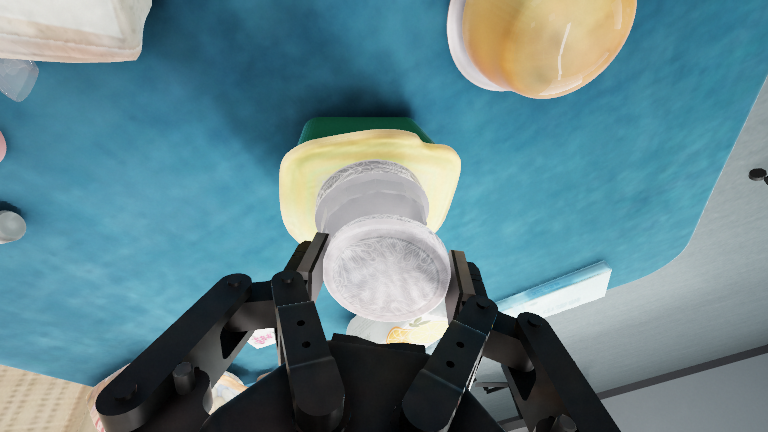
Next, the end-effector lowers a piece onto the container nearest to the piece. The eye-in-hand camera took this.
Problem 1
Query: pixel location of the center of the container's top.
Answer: (375, 229)
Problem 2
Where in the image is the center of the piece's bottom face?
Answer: (387, 266)
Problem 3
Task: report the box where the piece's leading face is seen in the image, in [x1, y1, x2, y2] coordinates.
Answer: [326, 214, 449, 309]
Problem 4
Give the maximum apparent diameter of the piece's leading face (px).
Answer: 124
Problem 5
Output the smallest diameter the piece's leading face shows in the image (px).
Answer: 94
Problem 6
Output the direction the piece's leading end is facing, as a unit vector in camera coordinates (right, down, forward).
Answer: [0.08, -0.54, 0.84]
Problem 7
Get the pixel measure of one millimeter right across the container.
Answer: 1.9
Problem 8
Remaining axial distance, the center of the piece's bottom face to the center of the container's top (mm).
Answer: 19 mm
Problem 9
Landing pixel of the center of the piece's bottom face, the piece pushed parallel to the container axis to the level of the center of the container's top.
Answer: (381, 238)
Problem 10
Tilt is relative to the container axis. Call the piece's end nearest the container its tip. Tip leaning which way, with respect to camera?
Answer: Away from the camera.
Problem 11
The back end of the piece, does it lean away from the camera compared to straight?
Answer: No
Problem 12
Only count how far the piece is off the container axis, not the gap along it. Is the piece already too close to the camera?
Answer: No
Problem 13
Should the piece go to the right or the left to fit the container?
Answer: It should go to the left.
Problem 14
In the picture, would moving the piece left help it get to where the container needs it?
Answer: Yes
